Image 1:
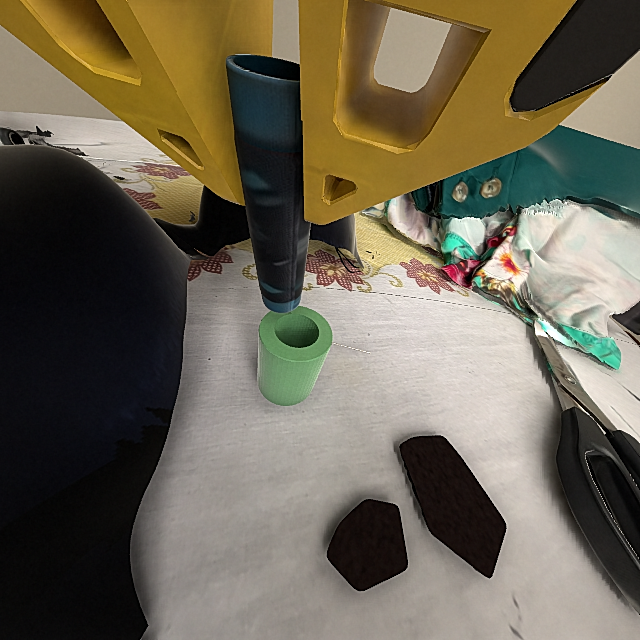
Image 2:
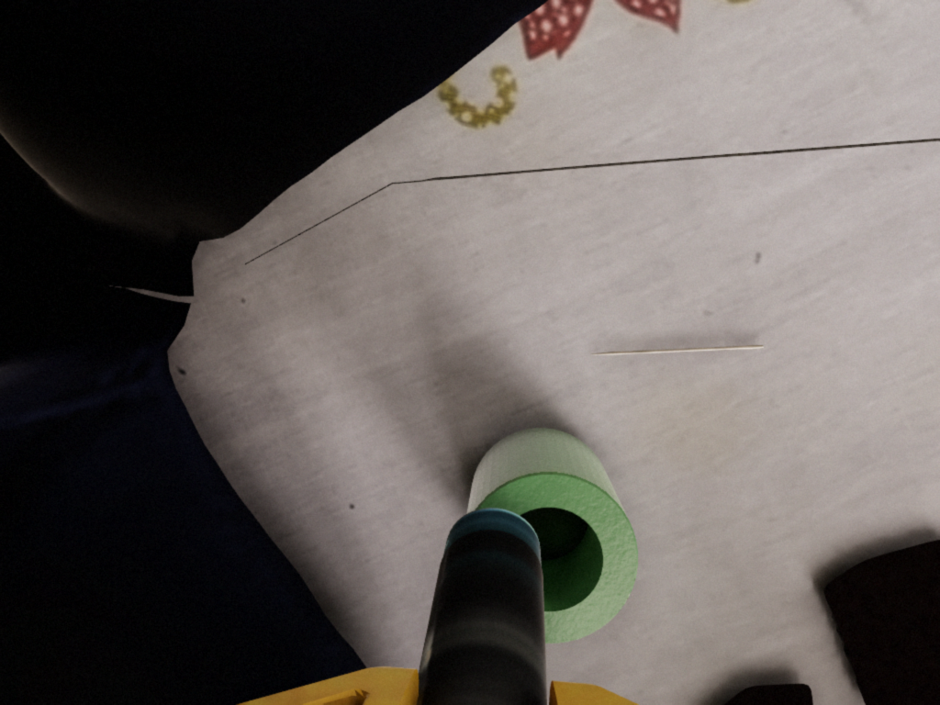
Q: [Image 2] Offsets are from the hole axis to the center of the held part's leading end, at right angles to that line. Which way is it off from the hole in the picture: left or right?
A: Left
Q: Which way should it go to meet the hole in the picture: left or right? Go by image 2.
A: Right
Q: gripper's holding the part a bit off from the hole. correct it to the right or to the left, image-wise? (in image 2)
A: to the right
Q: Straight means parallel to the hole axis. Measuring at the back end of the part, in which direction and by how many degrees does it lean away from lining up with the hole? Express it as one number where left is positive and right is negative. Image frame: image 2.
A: +2°
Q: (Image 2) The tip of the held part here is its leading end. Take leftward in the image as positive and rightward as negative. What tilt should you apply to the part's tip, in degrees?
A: 2°
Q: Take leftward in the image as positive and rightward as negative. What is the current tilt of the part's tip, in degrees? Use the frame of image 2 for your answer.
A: -2°
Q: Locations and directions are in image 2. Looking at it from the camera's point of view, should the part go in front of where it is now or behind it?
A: behind
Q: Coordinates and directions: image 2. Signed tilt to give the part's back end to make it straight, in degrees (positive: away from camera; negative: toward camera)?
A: -14°
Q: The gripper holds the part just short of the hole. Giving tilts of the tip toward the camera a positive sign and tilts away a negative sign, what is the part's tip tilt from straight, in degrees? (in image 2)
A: +14°
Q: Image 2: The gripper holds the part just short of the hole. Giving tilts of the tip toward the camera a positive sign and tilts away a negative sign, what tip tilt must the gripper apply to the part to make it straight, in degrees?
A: -14°
